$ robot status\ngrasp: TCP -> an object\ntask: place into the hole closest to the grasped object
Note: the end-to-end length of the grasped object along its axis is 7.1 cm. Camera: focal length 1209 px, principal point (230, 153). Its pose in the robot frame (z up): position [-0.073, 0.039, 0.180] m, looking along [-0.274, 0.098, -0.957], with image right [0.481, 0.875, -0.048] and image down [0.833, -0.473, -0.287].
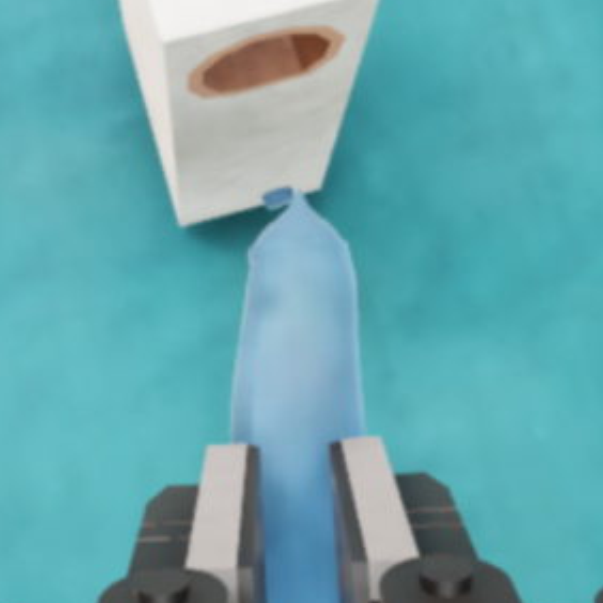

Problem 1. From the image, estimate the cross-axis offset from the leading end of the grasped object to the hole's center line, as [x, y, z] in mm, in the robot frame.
[0.0, 0.1, 7.2]

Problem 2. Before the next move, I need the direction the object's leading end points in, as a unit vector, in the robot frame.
[-0.86, 0.50, 0.02]

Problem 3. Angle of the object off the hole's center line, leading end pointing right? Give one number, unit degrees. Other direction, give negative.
17

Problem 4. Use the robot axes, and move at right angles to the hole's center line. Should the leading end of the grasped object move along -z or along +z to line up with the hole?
+z

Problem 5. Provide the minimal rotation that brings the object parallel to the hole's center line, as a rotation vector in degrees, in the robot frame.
[0, -1, 17]

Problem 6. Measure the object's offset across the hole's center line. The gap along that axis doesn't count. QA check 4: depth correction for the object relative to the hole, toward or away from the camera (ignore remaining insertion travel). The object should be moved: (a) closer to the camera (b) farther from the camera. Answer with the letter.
a

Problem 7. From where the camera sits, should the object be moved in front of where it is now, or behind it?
in front

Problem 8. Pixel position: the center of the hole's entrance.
(266, 63)

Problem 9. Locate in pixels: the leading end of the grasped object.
(299, 186)

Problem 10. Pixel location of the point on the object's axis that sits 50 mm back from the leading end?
(295, 573)

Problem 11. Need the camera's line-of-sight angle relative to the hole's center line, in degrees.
70°

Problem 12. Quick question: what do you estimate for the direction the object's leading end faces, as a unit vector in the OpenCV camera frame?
[0.03, -0.96, 0.26]

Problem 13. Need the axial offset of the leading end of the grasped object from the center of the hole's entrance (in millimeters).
15.8 mm

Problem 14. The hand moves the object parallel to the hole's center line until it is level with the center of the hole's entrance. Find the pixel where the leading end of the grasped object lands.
(266, 82)

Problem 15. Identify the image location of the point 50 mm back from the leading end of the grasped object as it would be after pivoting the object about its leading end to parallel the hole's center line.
(415, 558)
